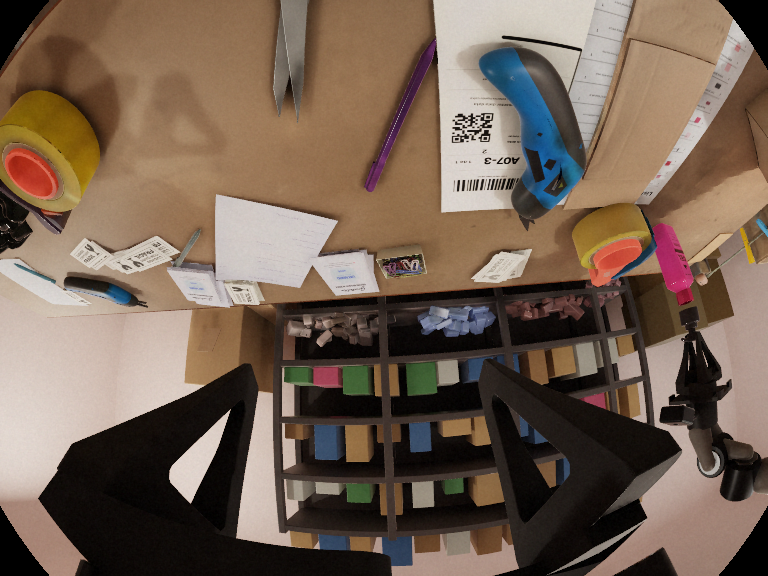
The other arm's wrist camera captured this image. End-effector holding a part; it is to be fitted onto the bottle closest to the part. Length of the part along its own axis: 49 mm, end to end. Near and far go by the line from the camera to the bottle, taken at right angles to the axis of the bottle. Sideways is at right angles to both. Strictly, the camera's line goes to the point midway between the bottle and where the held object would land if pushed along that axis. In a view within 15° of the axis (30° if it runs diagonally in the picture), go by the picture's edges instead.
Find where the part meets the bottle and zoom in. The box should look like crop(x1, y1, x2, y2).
crop(630, 290, 730, 390)
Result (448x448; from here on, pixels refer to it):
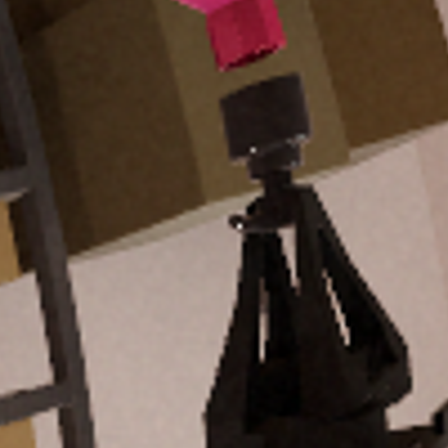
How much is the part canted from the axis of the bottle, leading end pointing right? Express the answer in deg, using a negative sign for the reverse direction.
3.6
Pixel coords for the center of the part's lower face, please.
(260, 88)
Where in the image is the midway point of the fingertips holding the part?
(278, 193)
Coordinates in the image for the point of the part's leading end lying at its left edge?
(218, 102)
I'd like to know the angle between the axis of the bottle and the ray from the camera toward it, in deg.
82.5 deg
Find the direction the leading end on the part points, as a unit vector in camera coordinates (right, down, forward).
[0.01, -0.94, 0.34]
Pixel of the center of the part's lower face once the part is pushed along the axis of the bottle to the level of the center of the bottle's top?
(251, 58)
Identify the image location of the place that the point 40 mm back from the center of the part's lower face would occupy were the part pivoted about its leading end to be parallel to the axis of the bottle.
(286, 199)
